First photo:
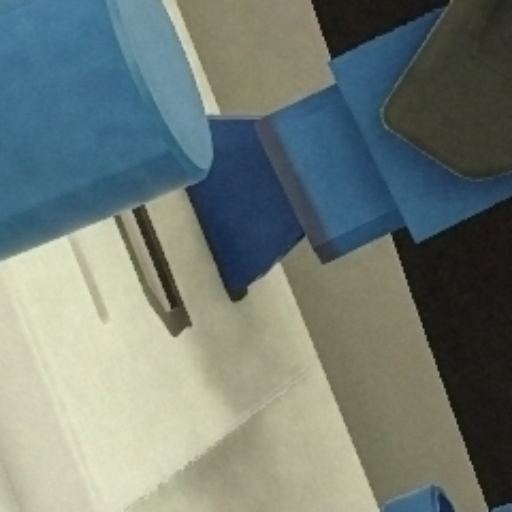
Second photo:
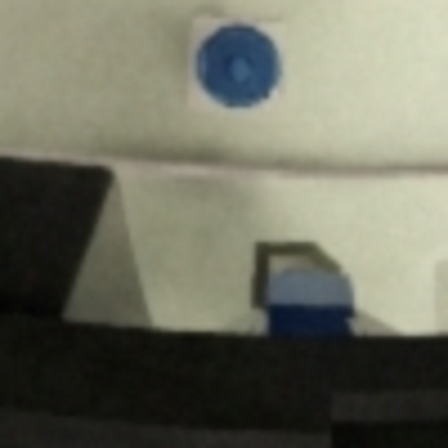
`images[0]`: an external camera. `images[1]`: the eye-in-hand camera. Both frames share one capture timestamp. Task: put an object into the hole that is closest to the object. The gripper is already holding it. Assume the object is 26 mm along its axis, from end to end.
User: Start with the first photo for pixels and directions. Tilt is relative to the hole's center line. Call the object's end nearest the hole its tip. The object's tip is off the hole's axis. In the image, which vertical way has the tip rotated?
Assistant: Down

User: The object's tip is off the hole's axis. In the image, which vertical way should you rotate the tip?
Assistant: Up

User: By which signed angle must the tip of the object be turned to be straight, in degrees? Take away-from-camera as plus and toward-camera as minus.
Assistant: +5°

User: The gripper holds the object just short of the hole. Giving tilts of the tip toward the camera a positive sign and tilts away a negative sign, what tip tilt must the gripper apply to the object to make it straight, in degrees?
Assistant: -5°

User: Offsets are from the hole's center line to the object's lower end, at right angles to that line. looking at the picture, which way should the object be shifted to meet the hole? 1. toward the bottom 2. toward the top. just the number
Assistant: 2
